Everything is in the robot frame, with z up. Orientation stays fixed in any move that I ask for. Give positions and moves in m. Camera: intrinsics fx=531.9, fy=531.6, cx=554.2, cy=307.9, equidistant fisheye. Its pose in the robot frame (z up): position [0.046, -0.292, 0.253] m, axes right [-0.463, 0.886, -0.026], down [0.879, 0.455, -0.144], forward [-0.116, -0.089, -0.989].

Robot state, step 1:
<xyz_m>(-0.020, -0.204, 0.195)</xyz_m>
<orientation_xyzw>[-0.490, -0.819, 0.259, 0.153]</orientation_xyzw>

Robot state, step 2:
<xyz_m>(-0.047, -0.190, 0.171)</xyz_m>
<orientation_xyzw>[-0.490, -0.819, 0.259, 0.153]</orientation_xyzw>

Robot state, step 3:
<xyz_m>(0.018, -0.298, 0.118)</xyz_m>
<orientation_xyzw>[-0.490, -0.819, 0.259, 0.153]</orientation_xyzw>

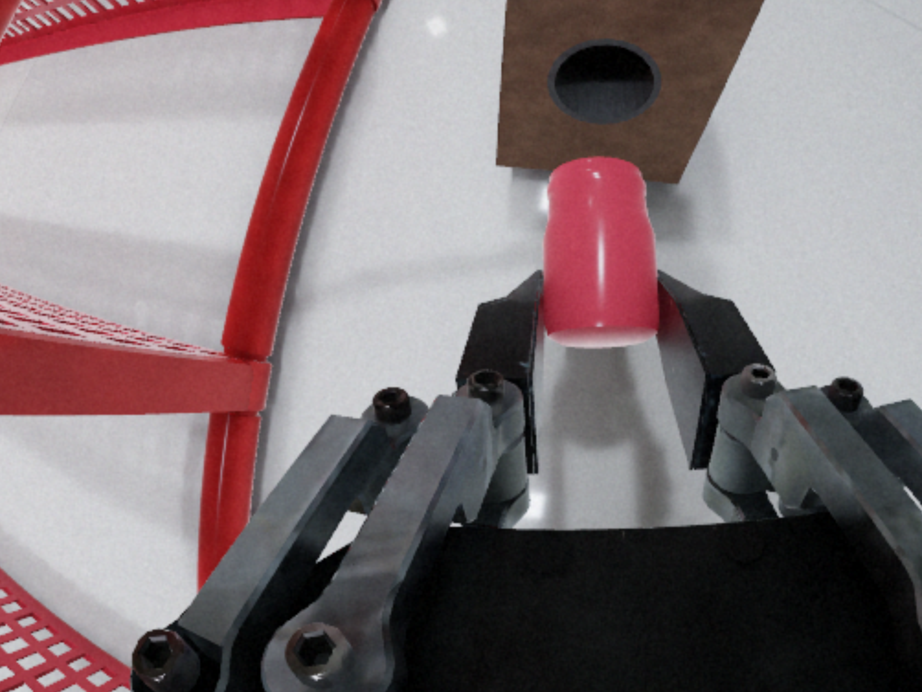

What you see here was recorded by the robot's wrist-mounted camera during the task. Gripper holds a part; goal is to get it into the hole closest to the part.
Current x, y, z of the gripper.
(0.018, -0.298, 0.118)

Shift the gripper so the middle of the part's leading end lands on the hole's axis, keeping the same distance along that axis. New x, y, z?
(0.015, -0.295, 0.121)

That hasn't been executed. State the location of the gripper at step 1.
(-0.020, -0.204, 0.195)

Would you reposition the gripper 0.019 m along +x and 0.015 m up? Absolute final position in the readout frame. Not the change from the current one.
(0.037, -0.298, 0.133)
